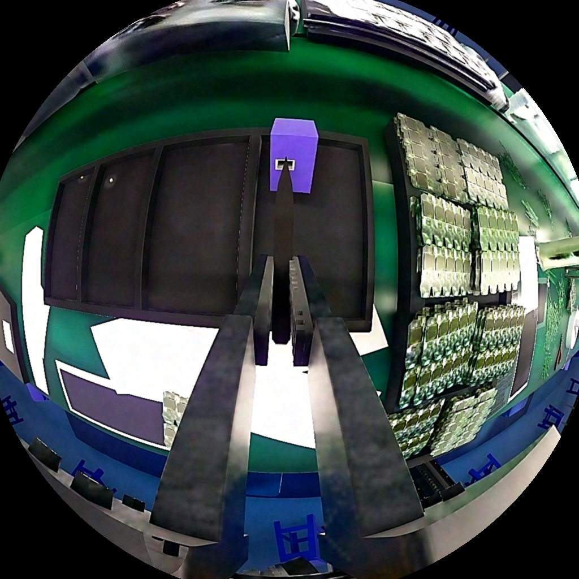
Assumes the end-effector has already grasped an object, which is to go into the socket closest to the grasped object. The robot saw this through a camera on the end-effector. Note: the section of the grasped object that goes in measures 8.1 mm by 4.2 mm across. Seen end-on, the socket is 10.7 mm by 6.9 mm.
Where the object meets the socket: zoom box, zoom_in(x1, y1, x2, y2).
zoom_in(250, 110, 350, 210)
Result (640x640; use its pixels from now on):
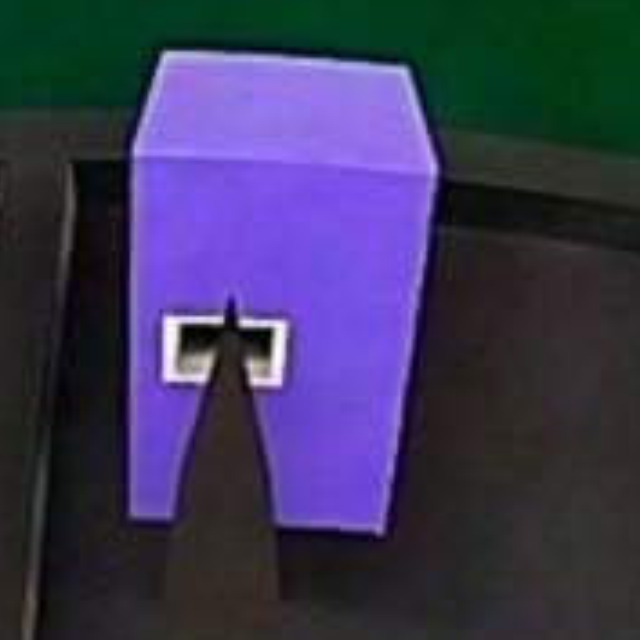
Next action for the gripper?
Swing the object's tail end 5° nearer to the camera, pivoting on its leading end. Move the object 7.5 mm further from the camera. Then guide it straight in.
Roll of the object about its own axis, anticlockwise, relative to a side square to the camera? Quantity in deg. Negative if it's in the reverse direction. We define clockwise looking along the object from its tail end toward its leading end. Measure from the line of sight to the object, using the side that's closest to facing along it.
-1
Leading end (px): (231, 302)
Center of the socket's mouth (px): (224, 351)
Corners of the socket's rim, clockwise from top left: (176, 322), (274, 327), (270, 379), (174, 375)
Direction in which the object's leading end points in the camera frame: [0.02, -0.91, 0.41]
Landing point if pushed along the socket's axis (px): (232, 292)
